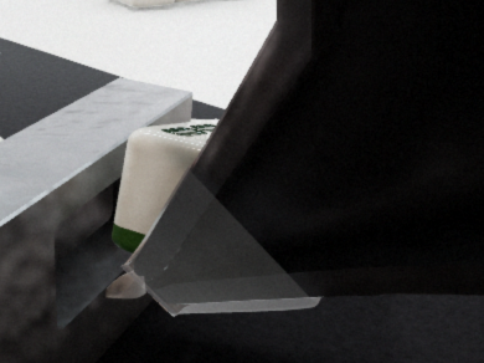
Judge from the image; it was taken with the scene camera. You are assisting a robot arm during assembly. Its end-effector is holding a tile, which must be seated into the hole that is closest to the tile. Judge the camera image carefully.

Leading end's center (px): [165, 175]
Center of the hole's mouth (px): [117, 230]
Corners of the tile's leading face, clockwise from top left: [125, 126], [213, 117], [194, 210], [105, 246]
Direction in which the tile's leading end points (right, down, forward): [-0.87, -0.30, 0.39]
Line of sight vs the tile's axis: 68°
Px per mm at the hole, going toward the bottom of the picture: 4.9
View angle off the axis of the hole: 65°
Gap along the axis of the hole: 6 mm
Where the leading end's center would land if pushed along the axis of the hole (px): [139, 168]
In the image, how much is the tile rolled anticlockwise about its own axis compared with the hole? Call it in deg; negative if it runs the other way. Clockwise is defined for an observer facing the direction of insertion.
-16
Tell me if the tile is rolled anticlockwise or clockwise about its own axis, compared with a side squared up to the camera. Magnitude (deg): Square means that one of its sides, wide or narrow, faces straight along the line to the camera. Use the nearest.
Anticlockwise, 12°
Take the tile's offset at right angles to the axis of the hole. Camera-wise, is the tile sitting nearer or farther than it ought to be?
farther
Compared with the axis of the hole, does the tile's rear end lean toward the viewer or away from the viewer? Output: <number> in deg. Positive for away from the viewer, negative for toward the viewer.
0
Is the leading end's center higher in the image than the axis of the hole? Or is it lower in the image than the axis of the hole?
Higher
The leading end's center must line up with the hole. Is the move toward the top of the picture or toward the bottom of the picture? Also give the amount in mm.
Down, 13 mm
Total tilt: 1°
